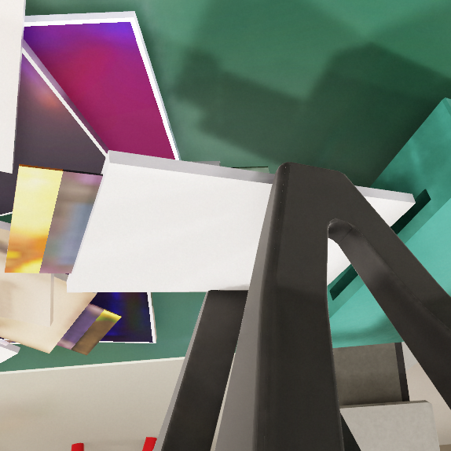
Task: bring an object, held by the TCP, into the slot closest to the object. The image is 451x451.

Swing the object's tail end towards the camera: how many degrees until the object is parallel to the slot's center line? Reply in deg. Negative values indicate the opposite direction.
+1
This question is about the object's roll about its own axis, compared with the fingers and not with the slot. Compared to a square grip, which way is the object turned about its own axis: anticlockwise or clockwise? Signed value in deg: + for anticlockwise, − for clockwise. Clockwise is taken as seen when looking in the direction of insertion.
0
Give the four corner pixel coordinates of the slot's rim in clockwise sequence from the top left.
(425, 187), (431, 199), (332, 301), (329, 290)
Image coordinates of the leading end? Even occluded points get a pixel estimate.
(362, 247)
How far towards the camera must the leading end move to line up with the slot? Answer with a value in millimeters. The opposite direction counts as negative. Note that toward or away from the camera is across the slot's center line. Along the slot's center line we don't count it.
+3.0
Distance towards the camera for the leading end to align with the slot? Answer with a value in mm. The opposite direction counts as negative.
+3.0
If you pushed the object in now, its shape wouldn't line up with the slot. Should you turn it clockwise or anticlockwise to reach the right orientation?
Turn it anticlockwise.
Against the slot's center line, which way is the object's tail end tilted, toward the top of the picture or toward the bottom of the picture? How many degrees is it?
0 deg
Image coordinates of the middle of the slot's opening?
(374, 250)
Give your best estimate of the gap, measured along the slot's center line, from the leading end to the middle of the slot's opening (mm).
1.5
